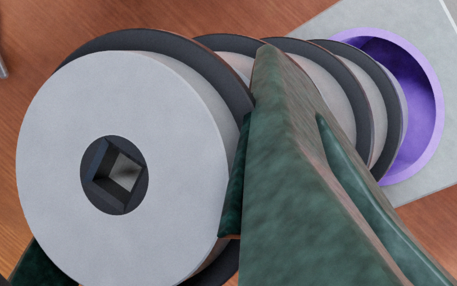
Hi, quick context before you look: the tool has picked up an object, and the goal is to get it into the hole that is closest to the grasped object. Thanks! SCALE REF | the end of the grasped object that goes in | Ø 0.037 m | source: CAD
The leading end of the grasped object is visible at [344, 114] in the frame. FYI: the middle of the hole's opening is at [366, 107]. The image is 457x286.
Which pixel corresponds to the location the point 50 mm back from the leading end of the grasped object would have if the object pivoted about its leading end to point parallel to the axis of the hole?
[247, 145]
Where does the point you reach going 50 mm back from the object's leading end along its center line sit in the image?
[290, 129]
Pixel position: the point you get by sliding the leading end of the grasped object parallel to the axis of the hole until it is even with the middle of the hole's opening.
[353, 112]
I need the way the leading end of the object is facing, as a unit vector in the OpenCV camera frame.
[0.46, -0.05, 0.89]
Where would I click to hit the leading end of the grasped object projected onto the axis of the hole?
[357, 110]
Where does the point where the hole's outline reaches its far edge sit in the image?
[307, 125]
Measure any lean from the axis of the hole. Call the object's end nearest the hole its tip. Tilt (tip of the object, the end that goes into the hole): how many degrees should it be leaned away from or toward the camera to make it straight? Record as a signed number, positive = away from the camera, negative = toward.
-14.7°
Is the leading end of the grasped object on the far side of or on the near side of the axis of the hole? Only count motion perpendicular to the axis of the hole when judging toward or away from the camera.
Far side
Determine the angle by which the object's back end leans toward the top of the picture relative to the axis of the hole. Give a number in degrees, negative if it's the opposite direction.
0.8
